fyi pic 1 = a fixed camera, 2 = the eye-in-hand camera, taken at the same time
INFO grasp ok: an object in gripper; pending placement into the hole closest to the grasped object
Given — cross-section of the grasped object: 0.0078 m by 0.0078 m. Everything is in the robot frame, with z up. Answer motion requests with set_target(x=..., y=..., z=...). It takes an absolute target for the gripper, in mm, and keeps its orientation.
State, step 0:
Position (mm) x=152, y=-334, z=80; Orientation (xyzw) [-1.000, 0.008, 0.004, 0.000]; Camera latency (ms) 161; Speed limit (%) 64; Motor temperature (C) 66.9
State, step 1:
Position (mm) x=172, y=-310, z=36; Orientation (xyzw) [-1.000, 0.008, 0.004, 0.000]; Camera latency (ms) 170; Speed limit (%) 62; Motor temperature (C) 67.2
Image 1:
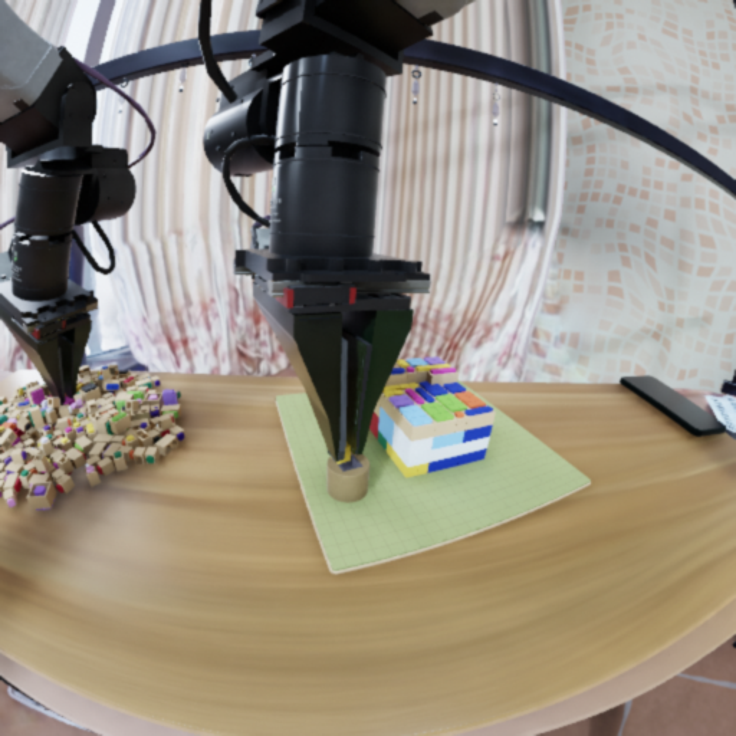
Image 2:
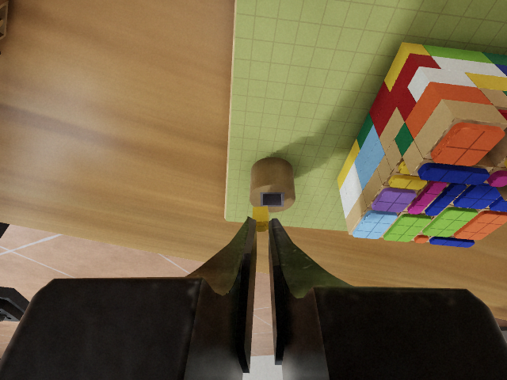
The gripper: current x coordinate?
172 mm
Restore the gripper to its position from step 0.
set_target(x=152, y=-334, z=80)
